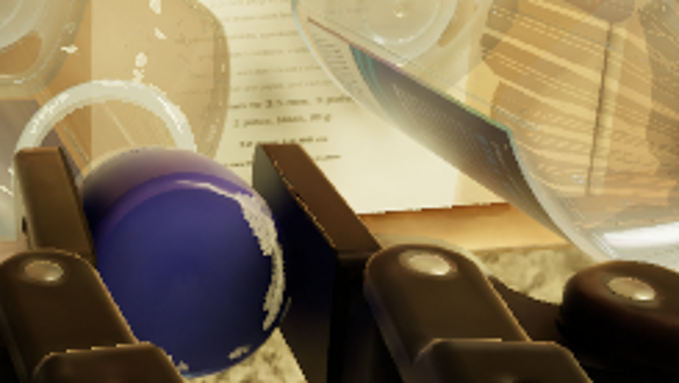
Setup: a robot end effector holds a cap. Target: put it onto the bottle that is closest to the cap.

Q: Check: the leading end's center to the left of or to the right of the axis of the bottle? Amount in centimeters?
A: 0.0 cm
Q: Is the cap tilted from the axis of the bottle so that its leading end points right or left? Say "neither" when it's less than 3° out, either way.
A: right
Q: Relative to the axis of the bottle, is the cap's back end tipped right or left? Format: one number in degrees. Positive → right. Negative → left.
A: -5
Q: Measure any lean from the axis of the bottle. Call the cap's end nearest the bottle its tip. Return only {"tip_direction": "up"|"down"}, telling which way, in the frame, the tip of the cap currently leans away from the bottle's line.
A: {"tip_direction": "down"}
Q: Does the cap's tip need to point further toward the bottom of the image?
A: No
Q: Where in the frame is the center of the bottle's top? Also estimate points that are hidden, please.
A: (133, 212)
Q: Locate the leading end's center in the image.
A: (153, 240)
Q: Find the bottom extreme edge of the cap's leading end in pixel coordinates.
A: (151, 336)
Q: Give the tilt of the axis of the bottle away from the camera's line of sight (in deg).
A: 29°
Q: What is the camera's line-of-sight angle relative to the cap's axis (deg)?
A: 18°
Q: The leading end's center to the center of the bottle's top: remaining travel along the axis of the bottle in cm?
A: 1.1 cm
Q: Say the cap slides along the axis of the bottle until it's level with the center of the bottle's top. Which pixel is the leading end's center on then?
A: (134, 211)
